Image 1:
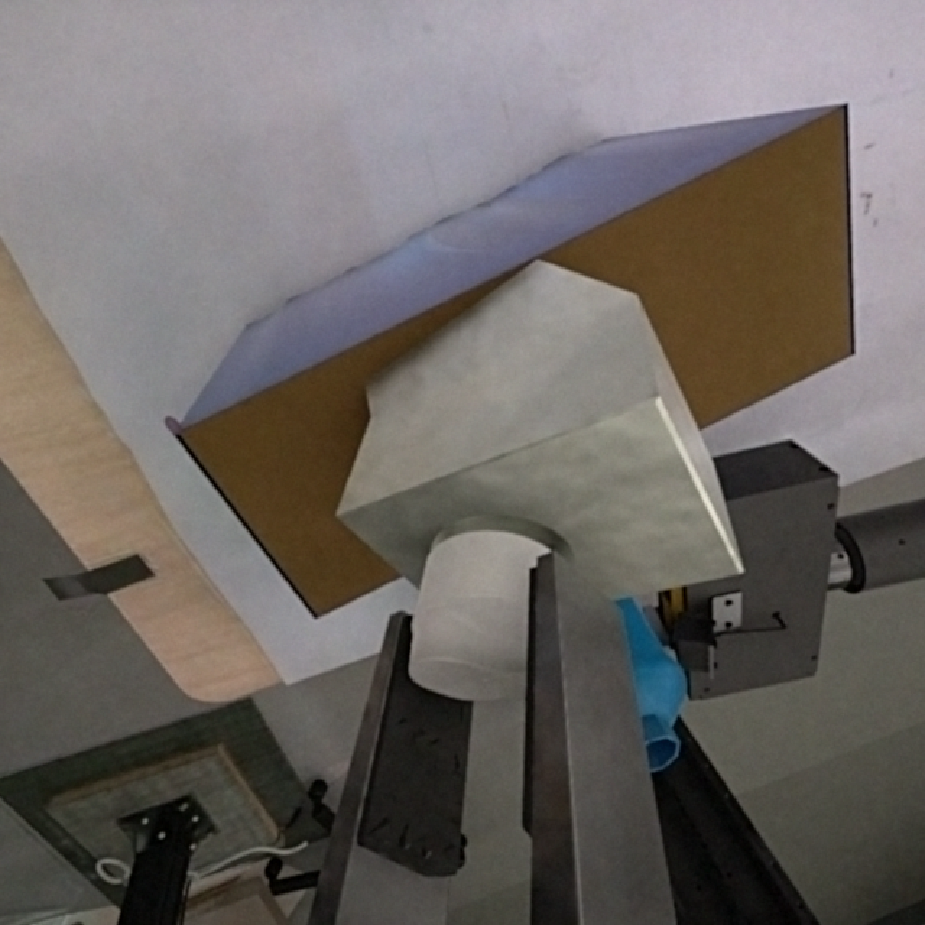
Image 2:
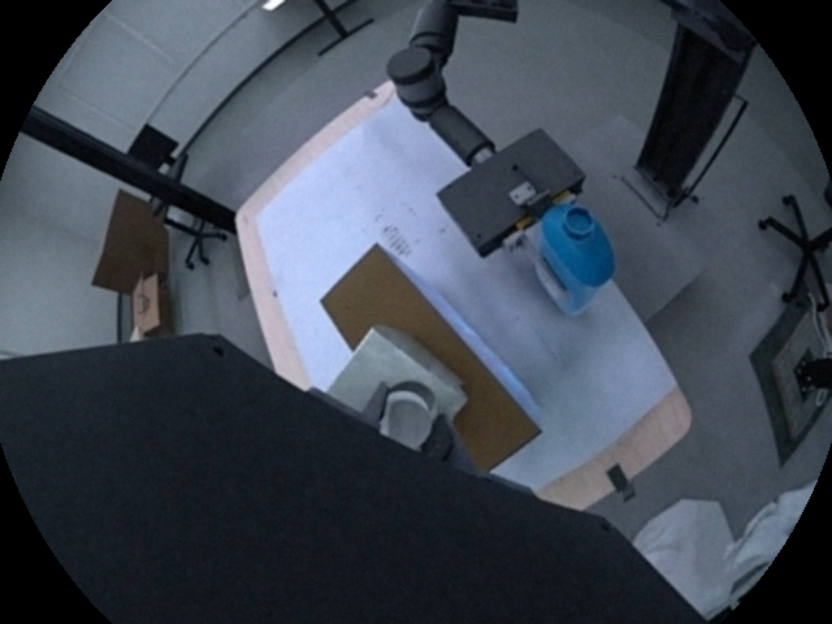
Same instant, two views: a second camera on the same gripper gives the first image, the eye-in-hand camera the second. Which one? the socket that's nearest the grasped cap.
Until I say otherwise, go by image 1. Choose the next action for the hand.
Shift the grasped cap 1.4 mm to the right and 5.1 mm away from the viewer. Then push it straight in.

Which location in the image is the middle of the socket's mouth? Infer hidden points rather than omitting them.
(502,561)

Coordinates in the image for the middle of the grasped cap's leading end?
(494,575)

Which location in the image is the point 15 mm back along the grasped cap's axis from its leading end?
(489,636)

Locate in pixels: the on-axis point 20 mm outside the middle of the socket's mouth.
(495,637)

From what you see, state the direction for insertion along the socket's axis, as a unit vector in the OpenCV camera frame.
[0.12, -0.70, 0.71]

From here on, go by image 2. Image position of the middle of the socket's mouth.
(409,406)

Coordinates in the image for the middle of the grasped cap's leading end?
(403,415)

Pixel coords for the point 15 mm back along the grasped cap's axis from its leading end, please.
(402,424)

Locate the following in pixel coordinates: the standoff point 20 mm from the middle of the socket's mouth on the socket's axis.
(410,418)

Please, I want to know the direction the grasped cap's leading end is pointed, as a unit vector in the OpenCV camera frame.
[-0.03, -0.02, 1.00]

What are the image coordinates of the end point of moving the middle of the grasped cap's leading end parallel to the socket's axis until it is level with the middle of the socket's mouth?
(403,411)

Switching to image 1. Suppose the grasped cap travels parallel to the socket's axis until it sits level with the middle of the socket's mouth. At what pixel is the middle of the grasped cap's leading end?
(497,548)
